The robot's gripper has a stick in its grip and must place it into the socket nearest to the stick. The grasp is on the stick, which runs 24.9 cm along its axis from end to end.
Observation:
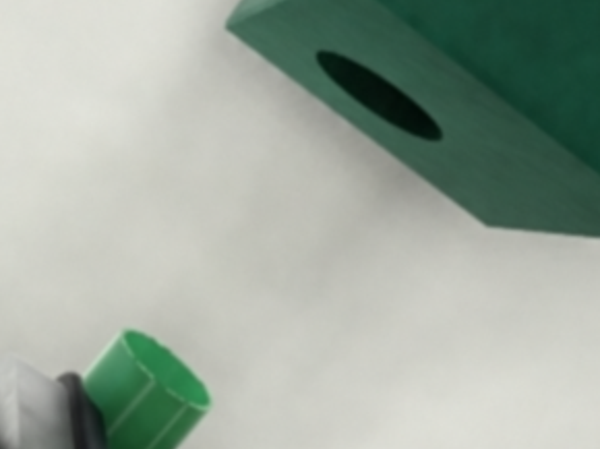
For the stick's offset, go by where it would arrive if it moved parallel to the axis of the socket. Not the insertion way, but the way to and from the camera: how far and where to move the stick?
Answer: 2 mm closer to the camera
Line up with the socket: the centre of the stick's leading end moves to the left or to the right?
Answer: Right
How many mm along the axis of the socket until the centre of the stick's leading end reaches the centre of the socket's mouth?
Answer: 23 mm
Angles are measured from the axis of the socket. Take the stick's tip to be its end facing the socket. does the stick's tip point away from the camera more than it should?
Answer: no
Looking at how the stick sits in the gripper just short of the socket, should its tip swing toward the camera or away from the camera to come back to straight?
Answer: Its tip should swing 15° away from the camera.
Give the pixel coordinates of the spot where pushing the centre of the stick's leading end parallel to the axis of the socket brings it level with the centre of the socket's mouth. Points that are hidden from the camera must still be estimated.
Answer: (358, 91)
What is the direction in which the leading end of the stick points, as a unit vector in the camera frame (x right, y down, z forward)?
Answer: [0.64, -0.75, -0.14]
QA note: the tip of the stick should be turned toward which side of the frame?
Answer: Left
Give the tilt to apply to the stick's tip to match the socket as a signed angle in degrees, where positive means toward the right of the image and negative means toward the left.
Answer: -6°
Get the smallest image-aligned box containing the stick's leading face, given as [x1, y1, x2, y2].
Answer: [120, 327, 213, 410]
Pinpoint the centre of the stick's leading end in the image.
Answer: (167, 368)
